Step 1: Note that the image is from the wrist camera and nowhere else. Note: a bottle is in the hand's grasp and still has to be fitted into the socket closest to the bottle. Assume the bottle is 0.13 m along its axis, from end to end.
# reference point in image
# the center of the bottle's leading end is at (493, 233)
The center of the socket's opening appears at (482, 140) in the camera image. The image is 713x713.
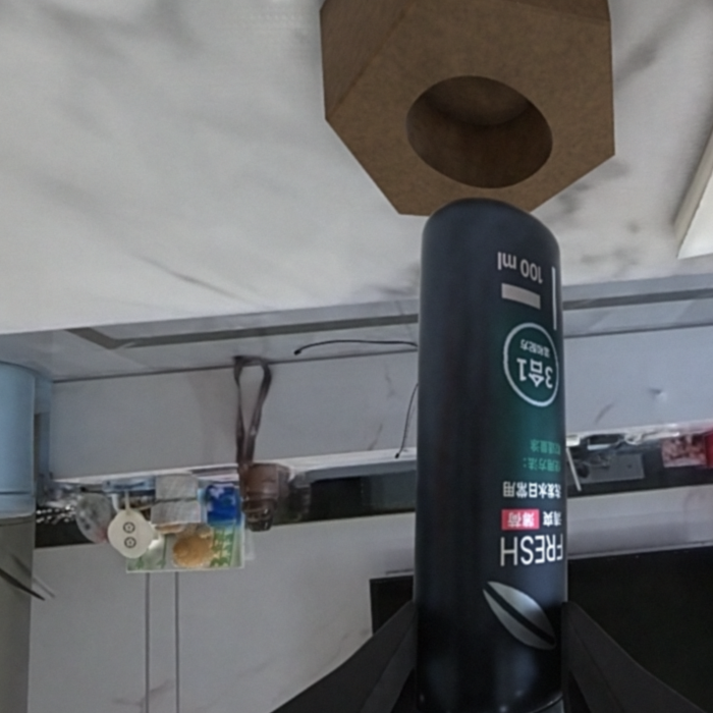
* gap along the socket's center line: 30.9 mm
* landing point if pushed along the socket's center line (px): (482, 125)
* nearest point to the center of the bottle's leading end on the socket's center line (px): (492, 244)
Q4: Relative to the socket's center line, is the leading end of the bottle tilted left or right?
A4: right
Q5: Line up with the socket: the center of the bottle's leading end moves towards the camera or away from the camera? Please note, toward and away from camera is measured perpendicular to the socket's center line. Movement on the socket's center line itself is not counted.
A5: away
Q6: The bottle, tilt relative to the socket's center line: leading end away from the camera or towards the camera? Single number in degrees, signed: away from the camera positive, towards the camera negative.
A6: -1
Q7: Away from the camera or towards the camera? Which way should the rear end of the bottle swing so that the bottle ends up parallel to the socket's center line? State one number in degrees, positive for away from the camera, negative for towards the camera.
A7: -1
